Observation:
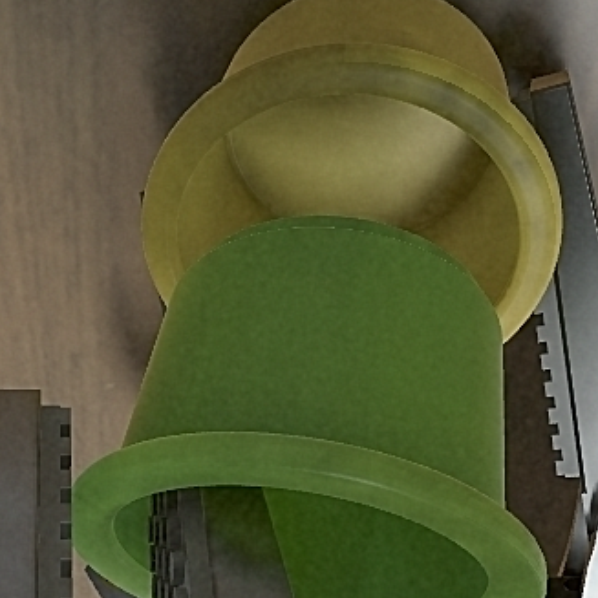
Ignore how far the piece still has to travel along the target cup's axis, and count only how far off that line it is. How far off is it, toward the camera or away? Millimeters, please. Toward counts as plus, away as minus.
+1.9 mm
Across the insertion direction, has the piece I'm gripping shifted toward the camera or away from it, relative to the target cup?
It has shifted toward the camera.
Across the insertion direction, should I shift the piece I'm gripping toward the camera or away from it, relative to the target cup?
I should shift it away from the camera.
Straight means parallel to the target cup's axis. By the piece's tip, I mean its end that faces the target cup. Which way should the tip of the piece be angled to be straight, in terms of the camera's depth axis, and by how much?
Away from the camera, 12.8°
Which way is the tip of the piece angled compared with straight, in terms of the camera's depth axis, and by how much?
Toward the camera, 12.8°
